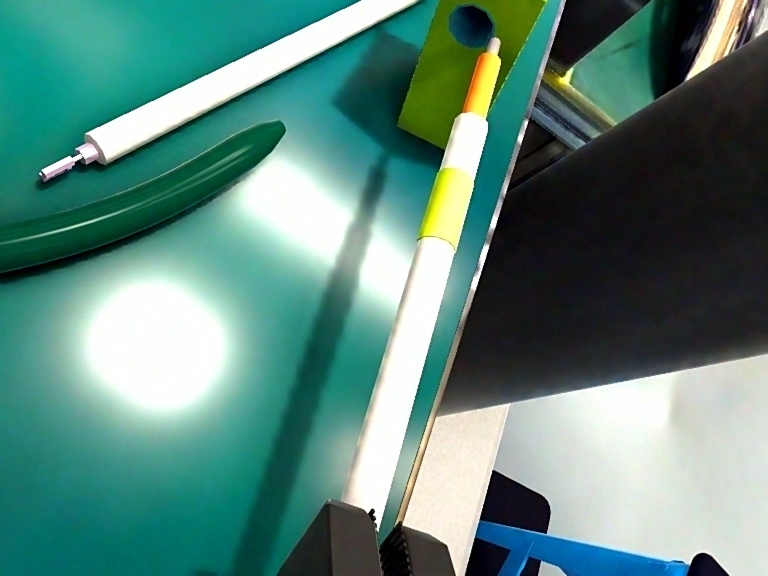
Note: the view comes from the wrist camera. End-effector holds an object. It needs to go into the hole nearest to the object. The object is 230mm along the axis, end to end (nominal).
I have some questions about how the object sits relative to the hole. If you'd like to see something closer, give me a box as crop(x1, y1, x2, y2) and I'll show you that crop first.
crop(410, 0, 580, 170)
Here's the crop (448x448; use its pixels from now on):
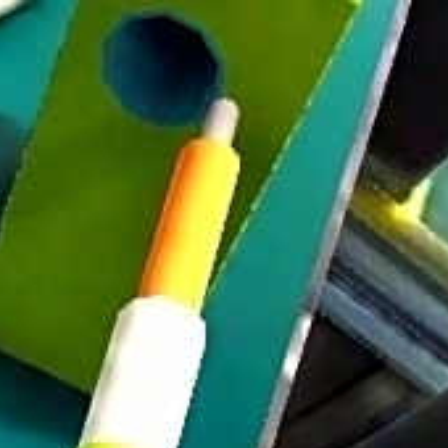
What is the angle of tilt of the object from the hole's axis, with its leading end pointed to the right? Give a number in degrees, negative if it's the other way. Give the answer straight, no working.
-9
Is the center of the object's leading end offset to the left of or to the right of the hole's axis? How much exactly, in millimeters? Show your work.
Leading end at (224, 108), hole at (162, 70)
Gap along the axis ≈ 2.7 mm
Pushed straight in, it lands at (234, 90)
Its miss has a component of 72.9 px to the right
Scale that way ≈ 11.0 px/mm
Offset = 72.9 / 11.0 = 6.6 mm
So: 6.6 mm right
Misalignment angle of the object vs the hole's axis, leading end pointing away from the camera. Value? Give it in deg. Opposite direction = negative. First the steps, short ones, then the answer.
Leading end at (224, 108)
20 mm back along its center line: (176, 278)
If it were straight, that would be at (150, 250)
The difference has a component of 14.1 px further from the camera
At about 9.0 px/mm, that's 14.1 / 9.0 = 1.6 mm
Its rear end leans asin(1.6 / 20) = 5° that way, so its leading end points nearer to the camera
So: -5
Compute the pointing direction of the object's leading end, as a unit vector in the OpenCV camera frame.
[0.28, -0.88, 0.39]
